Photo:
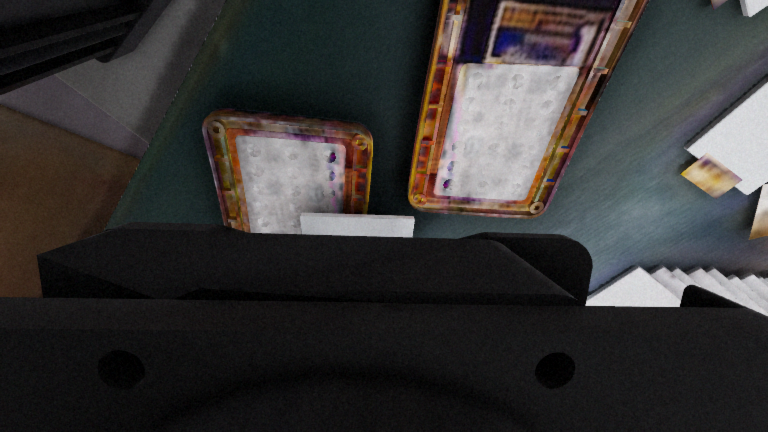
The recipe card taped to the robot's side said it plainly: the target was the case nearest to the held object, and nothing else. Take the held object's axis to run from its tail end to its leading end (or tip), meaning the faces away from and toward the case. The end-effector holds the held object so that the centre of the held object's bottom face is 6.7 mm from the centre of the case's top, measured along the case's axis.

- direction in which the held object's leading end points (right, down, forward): [-0.04, -0.55, 0.84]
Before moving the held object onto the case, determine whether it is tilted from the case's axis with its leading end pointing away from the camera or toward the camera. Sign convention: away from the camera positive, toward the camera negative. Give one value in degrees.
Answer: 5
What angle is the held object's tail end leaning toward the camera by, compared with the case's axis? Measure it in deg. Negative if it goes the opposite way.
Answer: 5
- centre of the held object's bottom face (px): [356, 273]
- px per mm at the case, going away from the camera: 1.7
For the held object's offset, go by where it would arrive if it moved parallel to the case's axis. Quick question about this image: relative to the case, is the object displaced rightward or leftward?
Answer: It's displaced rightward.
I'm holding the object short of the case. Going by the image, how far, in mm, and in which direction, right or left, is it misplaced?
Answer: 25 mm, right
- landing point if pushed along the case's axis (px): [356, 261]
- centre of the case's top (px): [296, 259]
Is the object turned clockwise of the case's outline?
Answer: No.
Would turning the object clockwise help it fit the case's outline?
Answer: Yes.
